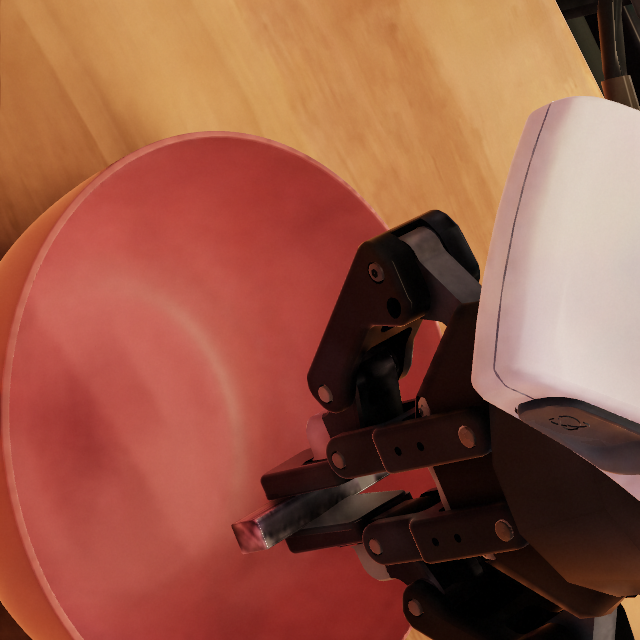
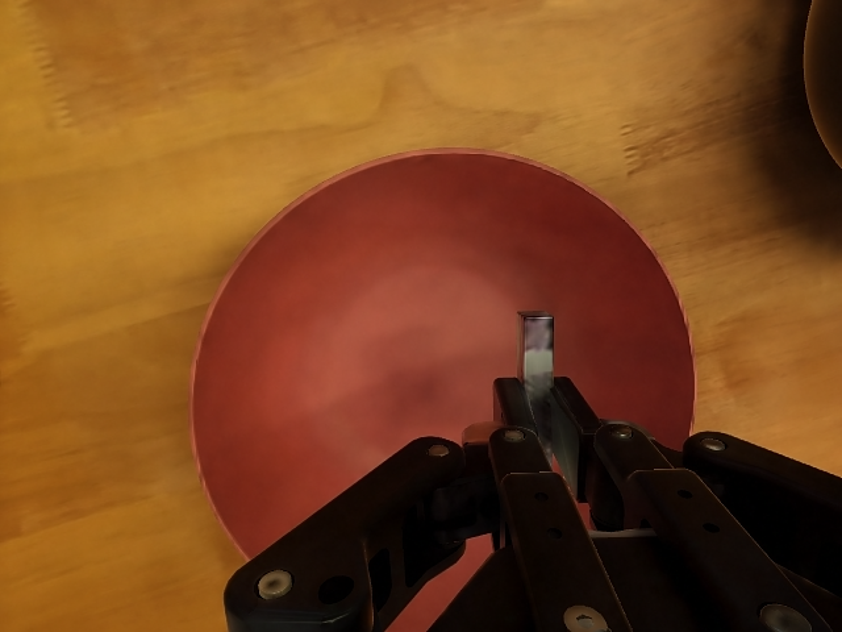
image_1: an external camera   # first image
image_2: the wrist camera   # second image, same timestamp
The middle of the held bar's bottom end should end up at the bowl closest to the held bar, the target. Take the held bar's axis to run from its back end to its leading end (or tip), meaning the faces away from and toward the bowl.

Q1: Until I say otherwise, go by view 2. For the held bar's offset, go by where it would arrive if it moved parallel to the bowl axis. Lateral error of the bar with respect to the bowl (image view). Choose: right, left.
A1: Right

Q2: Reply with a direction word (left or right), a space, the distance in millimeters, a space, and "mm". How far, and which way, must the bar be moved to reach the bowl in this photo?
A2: left 24 mm

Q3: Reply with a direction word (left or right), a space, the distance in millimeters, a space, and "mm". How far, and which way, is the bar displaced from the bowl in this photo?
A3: right 24 mm

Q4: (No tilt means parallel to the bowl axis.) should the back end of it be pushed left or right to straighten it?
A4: right

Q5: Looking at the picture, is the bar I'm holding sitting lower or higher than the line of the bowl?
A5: higher
